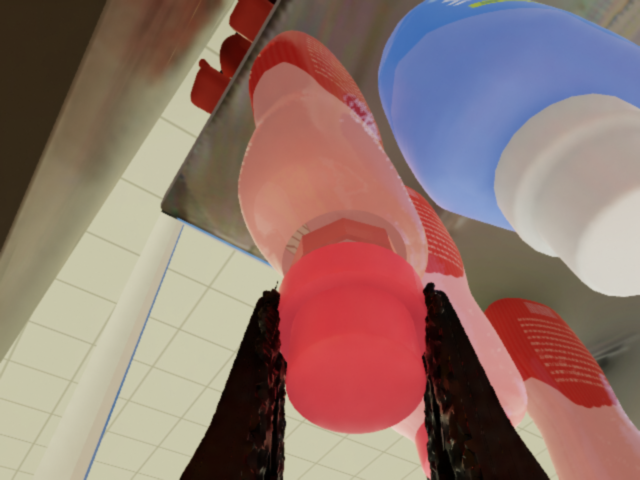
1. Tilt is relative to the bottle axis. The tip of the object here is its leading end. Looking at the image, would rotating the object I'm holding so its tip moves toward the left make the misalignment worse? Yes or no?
No
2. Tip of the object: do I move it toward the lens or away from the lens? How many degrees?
Toward the lens, 5°
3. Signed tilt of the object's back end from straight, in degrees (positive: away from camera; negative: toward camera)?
-5°
